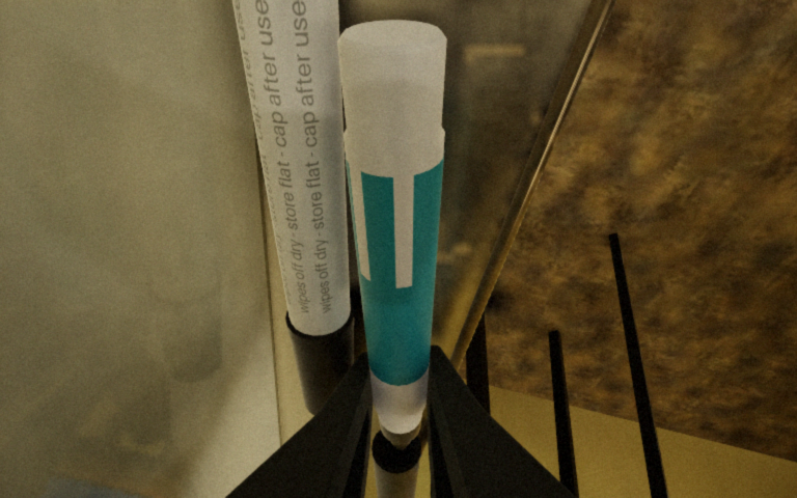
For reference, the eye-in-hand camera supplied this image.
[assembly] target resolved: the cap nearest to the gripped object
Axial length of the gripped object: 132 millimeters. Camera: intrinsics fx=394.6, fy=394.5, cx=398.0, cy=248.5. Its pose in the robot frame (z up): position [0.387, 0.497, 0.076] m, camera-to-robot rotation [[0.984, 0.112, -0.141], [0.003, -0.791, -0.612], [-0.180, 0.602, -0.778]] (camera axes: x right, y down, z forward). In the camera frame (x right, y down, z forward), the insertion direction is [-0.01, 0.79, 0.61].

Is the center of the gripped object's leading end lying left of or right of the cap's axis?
right
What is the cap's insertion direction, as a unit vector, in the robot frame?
[-0.01, -1.00, 0.00]
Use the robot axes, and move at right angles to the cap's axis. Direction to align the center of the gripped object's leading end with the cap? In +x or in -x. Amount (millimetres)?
-x, 2 mm
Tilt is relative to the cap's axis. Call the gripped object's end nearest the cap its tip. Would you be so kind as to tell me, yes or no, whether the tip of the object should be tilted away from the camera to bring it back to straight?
No
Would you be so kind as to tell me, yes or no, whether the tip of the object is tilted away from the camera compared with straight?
Yes
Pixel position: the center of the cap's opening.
x=396, y=447
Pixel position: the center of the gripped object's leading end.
x=400, y=447
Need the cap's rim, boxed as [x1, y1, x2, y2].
[376, 427, 416, 468]
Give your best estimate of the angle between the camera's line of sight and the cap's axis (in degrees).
26°
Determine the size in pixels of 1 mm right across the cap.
2.8
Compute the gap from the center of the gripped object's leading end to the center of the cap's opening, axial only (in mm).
1 mm
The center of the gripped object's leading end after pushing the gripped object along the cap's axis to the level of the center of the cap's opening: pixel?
x=400, y=448
